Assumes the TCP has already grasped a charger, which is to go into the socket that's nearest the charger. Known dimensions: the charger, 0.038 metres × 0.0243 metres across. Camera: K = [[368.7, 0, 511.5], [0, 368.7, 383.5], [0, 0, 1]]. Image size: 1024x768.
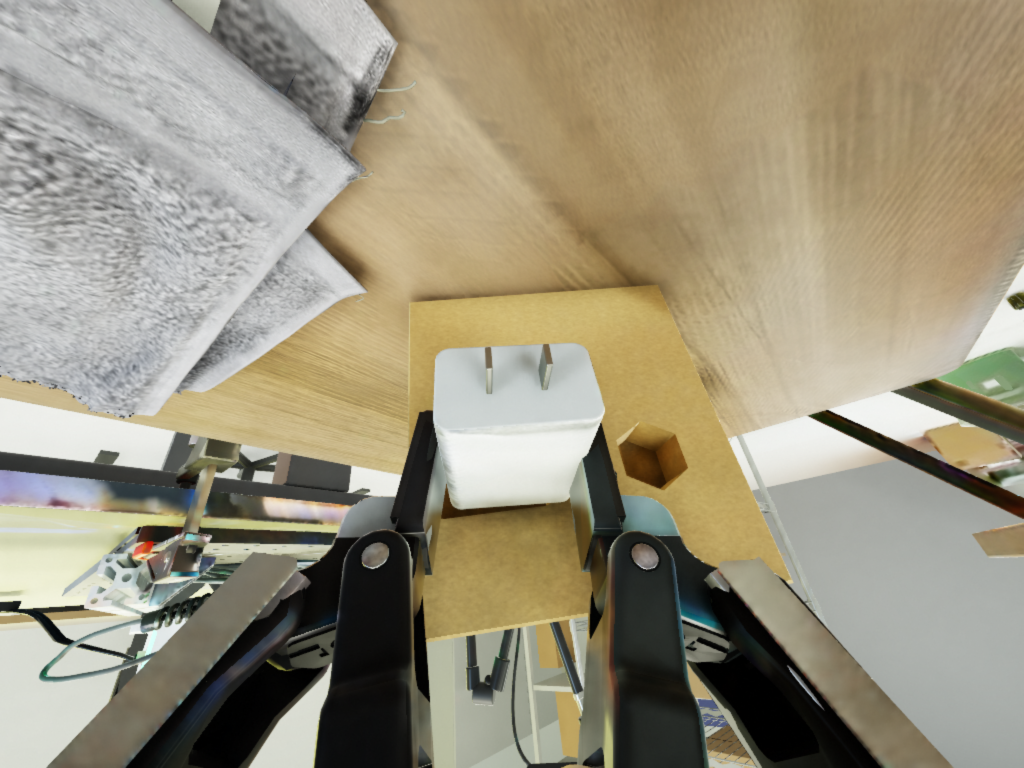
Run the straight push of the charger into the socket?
No. Swing the charger's tail end 6.7° to the near side, pivoting on its leading end. Roll it 2.9° counterclockwise, as seen from its tail end. Shift the charger 0.0059 m left. Then push it straight in.
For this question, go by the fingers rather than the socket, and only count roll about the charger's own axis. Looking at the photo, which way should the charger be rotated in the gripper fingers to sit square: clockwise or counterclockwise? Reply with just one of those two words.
clockwise
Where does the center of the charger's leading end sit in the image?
[508, 470]
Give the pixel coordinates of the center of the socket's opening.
[490, 473]
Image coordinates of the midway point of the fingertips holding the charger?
[509, 430]
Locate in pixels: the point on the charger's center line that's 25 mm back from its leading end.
[511, 432]
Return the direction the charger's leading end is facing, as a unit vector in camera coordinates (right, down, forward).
[-0.03, 0.61, 0.79]
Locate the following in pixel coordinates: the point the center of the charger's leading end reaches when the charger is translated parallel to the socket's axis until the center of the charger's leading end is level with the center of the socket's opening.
[508, 474]
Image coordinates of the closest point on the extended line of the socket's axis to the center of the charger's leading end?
[490, 469]
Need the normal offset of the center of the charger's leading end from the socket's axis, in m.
0.0059
